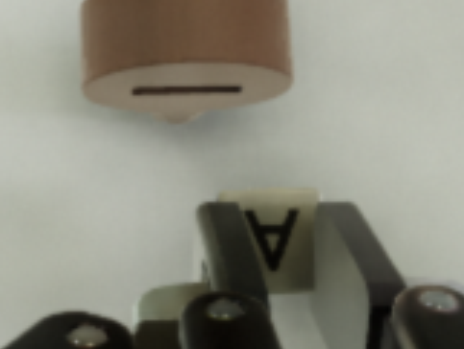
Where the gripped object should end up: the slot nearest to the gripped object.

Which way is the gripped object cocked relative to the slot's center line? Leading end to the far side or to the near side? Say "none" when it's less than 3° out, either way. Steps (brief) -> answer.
If it were straight, the gripped object would be seen about 83° from end-on
It's seen about 82° from end-on
Its tail end leans 83 - 82 = 1° to the near side, so its leading end points to the far side
Answer: none
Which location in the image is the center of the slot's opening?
(187, 90)
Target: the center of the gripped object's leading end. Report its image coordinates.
(268, 189)
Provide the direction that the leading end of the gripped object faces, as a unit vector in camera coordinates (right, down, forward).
[-0.02, -0.99, 0.14]
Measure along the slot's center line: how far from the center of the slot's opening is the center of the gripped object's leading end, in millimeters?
18.1 mm
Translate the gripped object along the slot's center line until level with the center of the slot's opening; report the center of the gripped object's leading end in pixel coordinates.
(263, 93)
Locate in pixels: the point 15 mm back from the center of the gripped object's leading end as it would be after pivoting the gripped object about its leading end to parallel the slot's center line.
(272, 270)
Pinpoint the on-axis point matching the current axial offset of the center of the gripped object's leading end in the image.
(191, 188)
